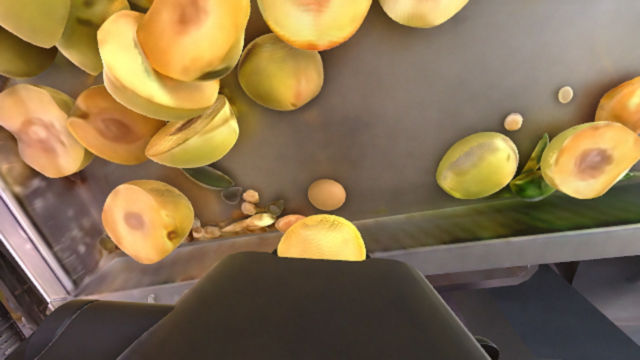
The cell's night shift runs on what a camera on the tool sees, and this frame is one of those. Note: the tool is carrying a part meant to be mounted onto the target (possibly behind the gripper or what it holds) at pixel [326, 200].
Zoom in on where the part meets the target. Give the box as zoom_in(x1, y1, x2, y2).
zoom_in(250, 170, 390, 310)
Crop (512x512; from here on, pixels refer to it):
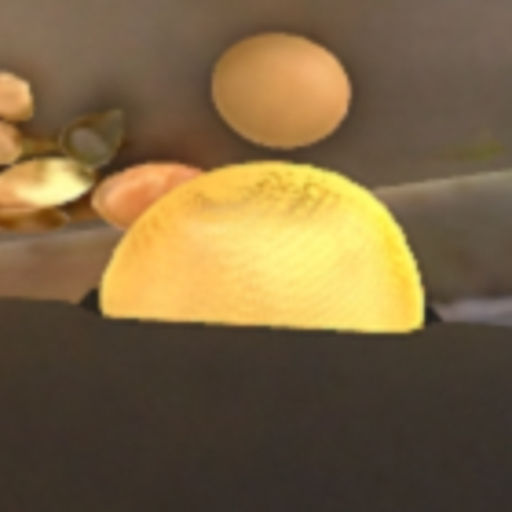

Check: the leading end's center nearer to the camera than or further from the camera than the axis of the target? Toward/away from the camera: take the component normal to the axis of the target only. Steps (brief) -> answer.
Leading end at (267, 324), target at (279, 111)
Gap along the axis ≈ 63.1 mm
Pushed straight on, it lands at (279, 146)
Its miss has a component of 34.4 px further from the camera
Scale that way ≈ 3.84 px/mm
Offset = 34.4 / 3.84 = 9.0 mm
Answer: Further

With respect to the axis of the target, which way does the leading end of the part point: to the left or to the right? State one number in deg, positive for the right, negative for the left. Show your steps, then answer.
Leading end at (267, 324)
10 mm back along its center line: (265, 361)
If it were straight, that would be at (264, 365)
The difference has a component of 0.8 px to the right
At about 6.2 px/mm, that's 0.8 / 6.2 = 0.1 mm
Its rear end leans asin(0.1 / 10) = 1° that way, so its leading end points to the left
Answer: -1

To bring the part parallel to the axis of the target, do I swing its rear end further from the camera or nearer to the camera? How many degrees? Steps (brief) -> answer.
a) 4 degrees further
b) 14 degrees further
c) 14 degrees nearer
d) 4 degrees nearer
If it were straight, the part would be seen about 39° from end-on
It's seen about 35° from end-on
Its rear end leans 39 - 35 = 4° nearer to the camera, so its leading end points further from the camera
Answer: a
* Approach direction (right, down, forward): [0.06, -0.38, 0.92]
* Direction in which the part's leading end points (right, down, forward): [0.04, -0.30, 0.95]
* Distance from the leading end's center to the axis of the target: 9.0 mm
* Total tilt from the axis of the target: 5 degrees
